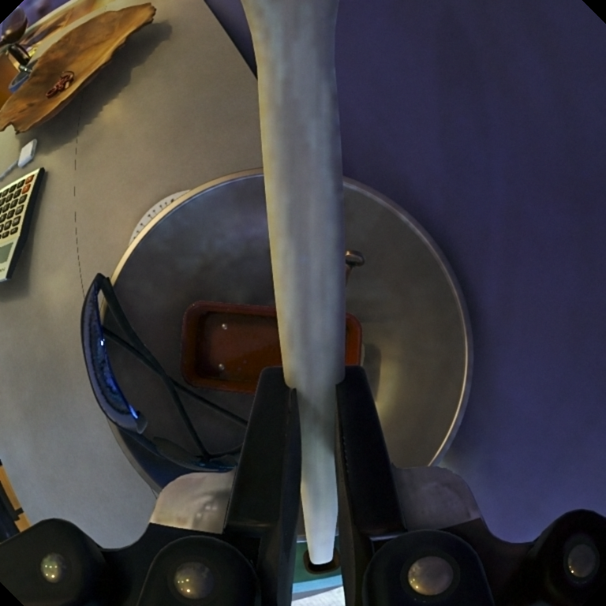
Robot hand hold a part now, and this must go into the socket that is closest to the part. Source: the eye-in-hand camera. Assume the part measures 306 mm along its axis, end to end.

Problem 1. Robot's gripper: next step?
It's lined up and straight, so slide it straight in.
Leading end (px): (321, 556)
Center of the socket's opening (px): (322, 559)
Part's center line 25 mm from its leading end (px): (320, 541)
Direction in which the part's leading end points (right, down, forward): [0.06, 0.93, 0.36]
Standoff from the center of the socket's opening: 11.5 mm
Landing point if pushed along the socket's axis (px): (321, 562)
